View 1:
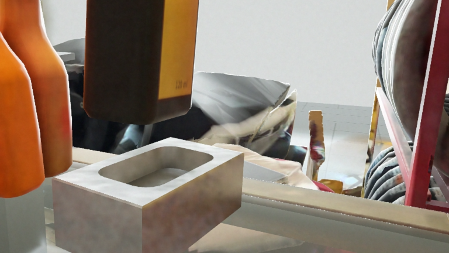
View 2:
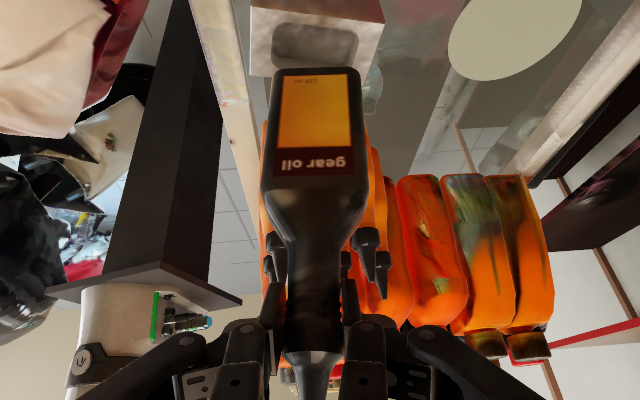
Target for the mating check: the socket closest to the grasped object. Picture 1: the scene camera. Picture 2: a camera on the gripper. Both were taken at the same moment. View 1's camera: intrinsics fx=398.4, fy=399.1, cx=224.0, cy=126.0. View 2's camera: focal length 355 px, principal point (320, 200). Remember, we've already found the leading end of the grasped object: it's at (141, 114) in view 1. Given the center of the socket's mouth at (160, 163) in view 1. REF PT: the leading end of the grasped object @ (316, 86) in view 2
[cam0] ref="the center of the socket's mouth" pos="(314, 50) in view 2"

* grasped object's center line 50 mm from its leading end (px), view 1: (147, 11)
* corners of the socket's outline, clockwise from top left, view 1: (88, 172), (167, 144), (220, 156), (150, 190)
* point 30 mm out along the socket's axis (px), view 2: (317, 79)
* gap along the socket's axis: 24.1 mm
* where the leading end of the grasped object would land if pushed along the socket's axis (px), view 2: (314, 63)
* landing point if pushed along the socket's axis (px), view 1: (141, 160)
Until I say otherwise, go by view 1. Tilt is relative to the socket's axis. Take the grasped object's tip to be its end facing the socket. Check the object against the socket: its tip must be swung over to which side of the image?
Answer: Right
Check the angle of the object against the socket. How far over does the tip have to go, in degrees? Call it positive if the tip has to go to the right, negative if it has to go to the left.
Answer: +3°
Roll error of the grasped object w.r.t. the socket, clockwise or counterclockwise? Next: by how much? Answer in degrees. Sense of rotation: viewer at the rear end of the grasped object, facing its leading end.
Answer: counterclockwise, 13°
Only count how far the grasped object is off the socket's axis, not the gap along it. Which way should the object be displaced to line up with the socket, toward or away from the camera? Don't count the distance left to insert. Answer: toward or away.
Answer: toward
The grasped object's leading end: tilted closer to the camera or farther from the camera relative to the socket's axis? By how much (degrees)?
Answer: closer, 3°
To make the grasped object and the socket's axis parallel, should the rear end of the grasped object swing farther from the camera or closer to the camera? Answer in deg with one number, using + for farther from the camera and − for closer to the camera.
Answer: -3
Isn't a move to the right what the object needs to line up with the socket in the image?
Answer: Yes
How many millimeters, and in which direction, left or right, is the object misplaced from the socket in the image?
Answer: 9.1 mm, left
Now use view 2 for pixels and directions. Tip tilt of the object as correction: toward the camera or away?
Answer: As correction, the tip should be tilted 2° toward the camera.
